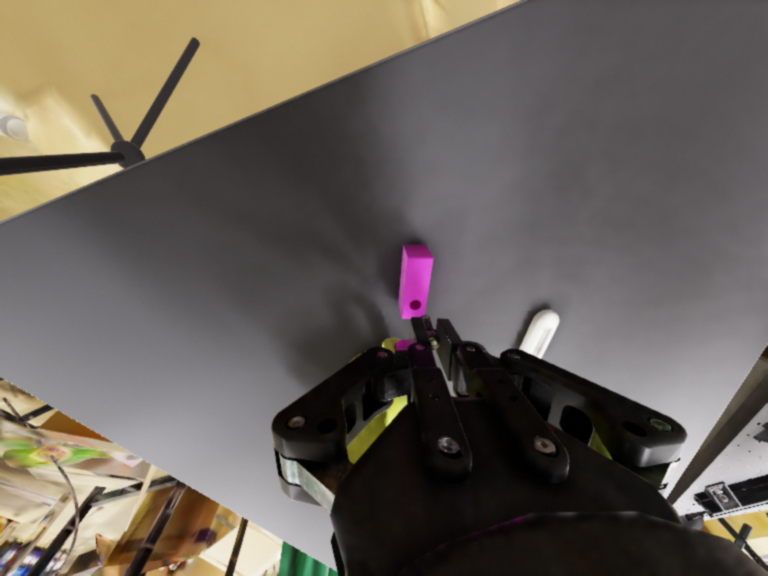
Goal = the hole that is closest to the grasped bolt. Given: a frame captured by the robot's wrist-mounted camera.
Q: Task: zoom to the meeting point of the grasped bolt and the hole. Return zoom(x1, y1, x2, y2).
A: zoom(370, 280, 470, 380)
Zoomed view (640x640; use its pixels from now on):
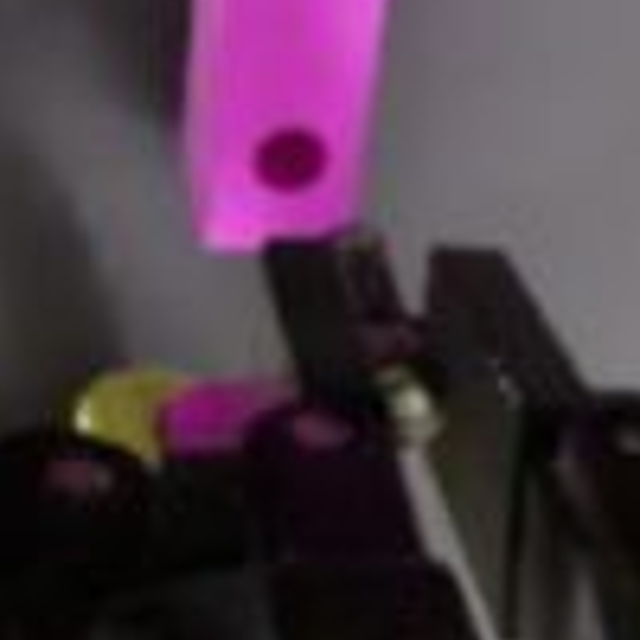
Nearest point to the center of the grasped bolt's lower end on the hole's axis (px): (301, 196)
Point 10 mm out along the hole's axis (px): (306, 214)
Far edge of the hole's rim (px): (299, 190)
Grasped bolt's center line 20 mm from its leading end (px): (383, 379)
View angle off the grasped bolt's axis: 41°
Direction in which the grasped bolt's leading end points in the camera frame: [-0.04, -0.53, 0.85]
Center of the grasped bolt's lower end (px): (348, 251)
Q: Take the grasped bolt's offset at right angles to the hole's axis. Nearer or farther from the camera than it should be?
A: farther
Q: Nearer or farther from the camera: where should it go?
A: nearer
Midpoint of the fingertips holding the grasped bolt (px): (369, 330)
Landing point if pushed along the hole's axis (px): (336, 214)
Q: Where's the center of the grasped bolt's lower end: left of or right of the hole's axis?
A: Right
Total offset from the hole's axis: 10 mm
